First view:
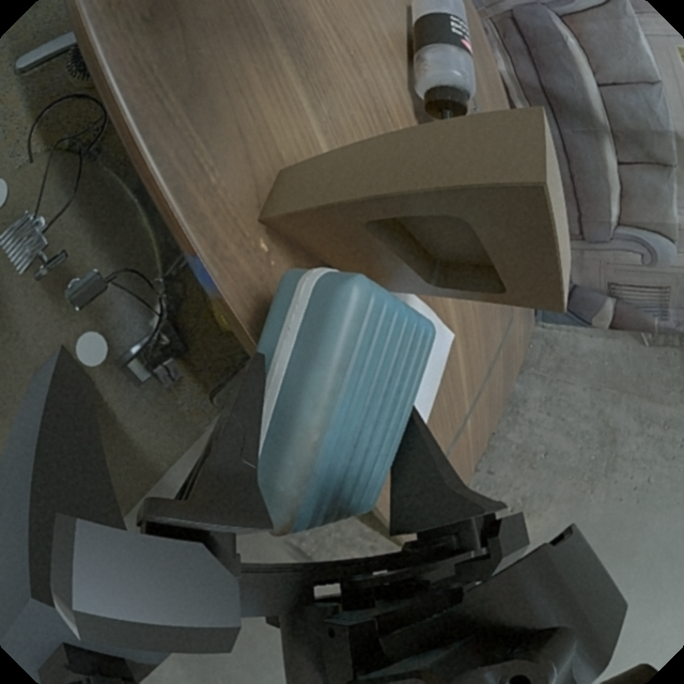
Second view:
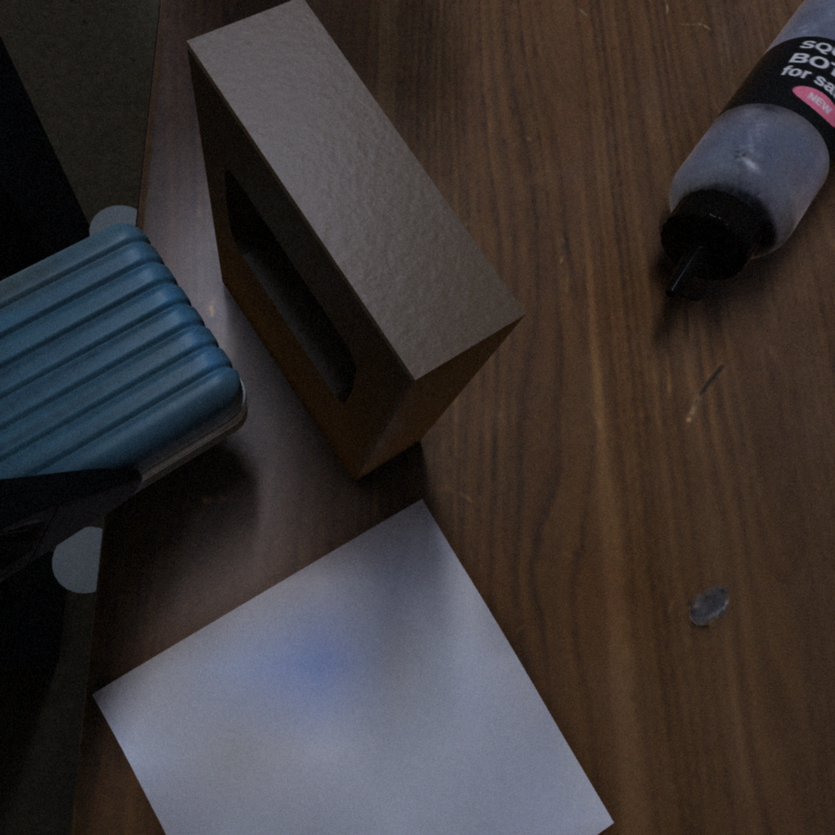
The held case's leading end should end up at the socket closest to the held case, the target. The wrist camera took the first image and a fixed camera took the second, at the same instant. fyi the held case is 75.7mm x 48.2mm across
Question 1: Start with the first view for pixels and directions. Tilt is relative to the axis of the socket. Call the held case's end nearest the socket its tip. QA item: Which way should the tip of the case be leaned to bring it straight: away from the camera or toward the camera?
The tip should be leaned 2° away from the camera.
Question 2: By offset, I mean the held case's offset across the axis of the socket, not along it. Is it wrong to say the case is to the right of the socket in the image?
Yes
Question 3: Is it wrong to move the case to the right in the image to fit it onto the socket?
No
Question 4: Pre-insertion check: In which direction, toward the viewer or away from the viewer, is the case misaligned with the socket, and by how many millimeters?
Away from the viewer, 1.7 mm
